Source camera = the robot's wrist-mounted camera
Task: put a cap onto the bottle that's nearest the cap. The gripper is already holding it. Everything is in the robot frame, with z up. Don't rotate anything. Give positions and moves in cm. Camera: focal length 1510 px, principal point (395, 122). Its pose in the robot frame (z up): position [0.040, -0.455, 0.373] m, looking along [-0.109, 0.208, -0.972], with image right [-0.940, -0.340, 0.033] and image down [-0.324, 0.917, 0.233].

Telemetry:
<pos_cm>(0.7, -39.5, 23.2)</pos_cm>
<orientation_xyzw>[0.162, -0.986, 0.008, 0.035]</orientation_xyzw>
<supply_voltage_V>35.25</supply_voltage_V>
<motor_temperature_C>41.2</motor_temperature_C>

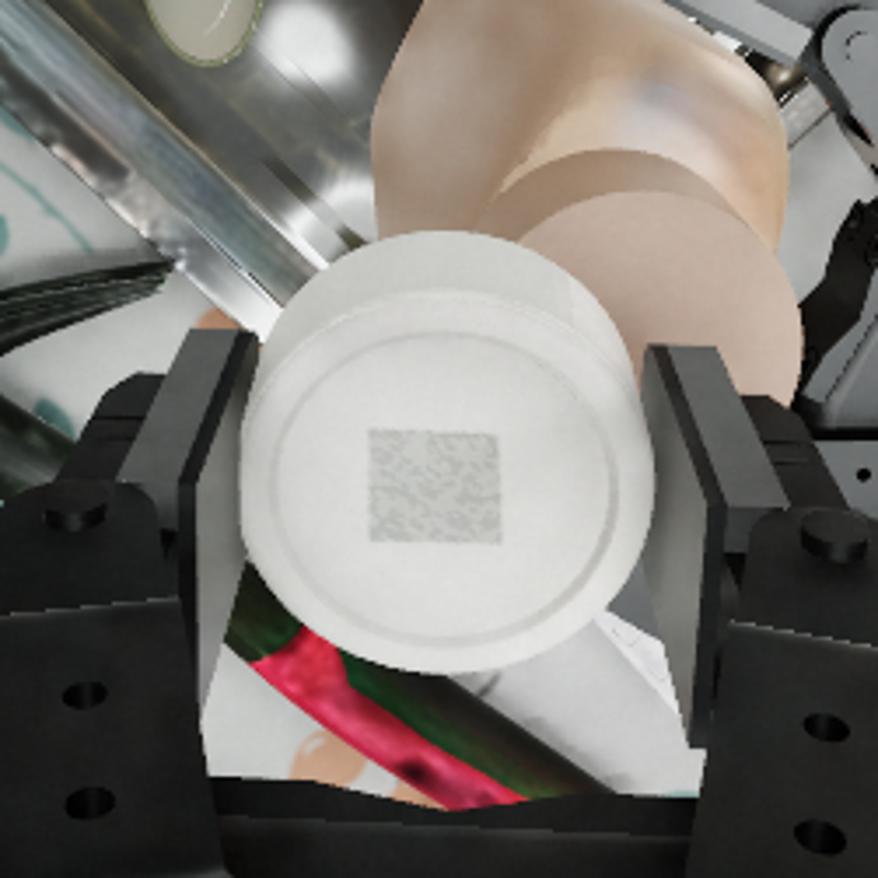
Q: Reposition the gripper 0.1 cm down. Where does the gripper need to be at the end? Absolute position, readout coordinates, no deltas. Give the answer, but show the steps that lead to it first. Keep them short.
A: Now at (0.7, -39.5, 23.2)
Move by (0.0, 0.0, -0.1)
x: 0.7 + 0.0 = 0.7
y: -39.5 + 0.0 = -39.5
z: 23.2 - 0.1 = 23.1
Answer: (0.7, -39.5, 23.1)
